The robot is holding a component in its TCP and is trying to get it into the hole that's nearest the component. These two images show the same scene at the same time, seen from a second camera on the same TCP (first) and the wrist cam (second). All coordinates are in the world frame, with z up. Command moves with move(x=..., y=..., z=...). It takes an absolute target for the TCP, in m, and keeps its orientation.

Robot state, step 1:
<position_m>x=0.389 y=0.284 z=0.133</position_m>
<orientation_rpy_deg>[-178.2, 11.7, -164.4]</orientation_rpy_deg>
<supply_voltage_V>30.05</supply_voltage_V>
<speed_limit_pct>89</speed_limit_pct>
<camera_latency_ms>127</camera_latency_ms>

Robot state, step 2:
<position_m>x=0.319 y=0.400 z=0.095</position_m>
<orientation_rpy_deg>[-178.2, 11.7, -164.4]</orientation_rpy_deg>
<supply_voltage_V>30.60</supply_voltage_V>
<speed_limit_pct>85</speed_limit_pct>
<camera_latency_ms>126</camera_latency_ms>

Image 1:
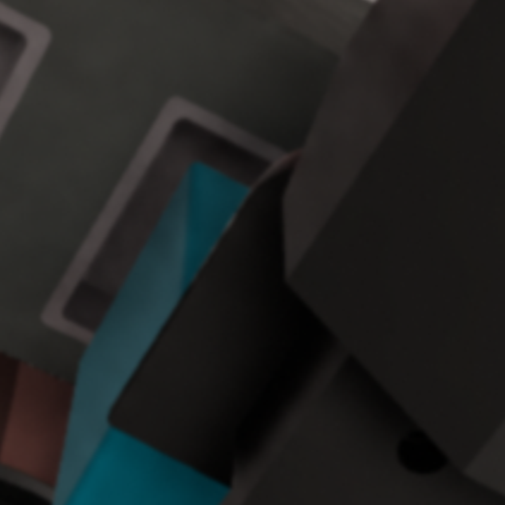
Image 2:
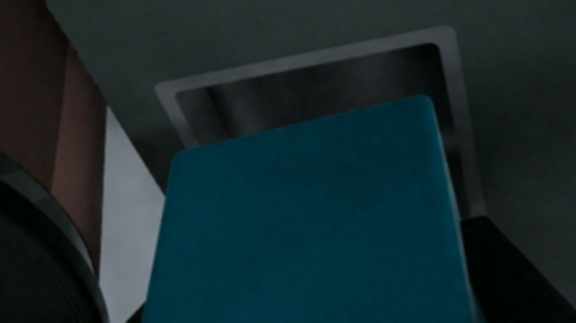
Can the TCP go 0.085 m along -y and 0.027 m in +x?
move(x=0.346, y=0.315, z=0.095)
